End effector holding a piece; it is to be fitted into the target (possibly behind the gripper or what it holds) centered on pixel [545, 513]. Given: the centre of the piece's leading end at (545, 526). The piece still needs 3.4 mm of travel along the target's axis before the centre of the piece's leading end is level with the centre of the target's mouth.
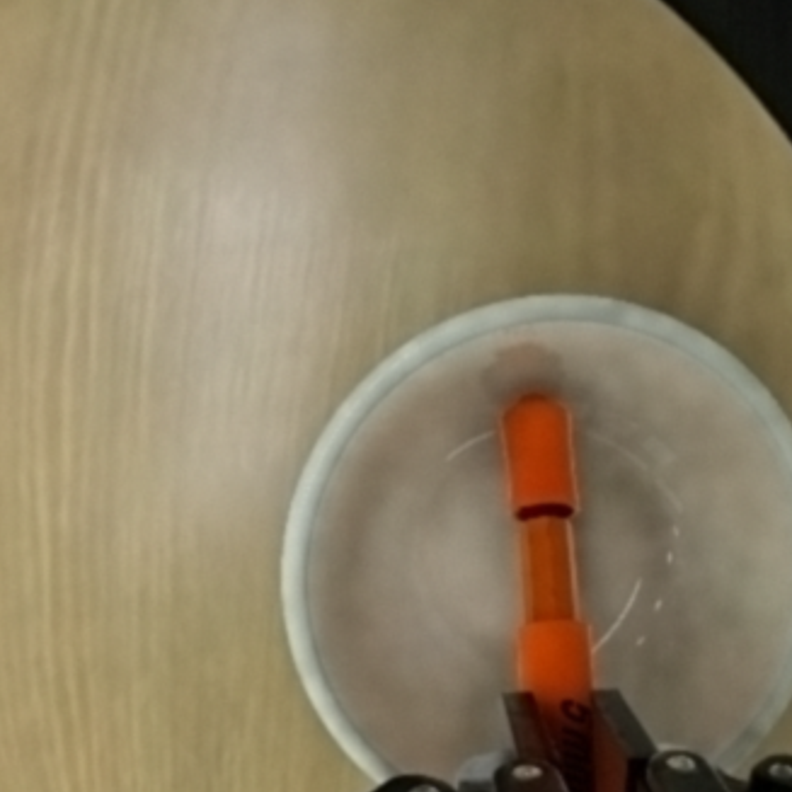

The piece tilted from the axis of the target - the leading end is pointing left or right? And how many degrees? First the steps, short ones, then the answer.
Leading end at (545, 526)
50 mm back along its center line: (559, 723)
If it were straight, that would be at (560, 725)
The difference has a component of 1.7 px left
At about 4.17 px/mm, that's 1.7 / 4.17 = 0.4 mm
Its rear end leans asin(0.4 / 50) = 0° that way
Answer: 0°
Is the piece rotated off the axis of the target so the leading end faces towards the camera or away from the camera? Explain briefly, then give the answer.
If it were straight, the piece would be seen about 72° from end-on
It's seen about 68° from end-on
Its rear end leans 72 - 68 = 4° towards the camera, so its leading end points away from the camera
Answer: away
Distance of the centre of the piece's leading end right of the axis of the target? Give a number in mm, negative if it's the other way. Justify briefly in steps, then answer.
Leading end at (545, 526), target at (545, 513)
Gap along the axis ≈ 3.4 mm
Pushed straight in, it lands at (544, 514)
Its miss has a component of 1.1 px left
Scale that way ≈ 3.92 px/mm
Offset = 1.1 / 3.92 = 0.3 mm
Answer: -0.3
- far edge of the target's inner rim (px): (546, 522)
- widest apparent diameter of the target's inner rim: 58 px
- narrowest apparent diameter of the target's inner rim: 19 px
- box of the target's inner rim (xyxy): [516, 503, 574, 522]
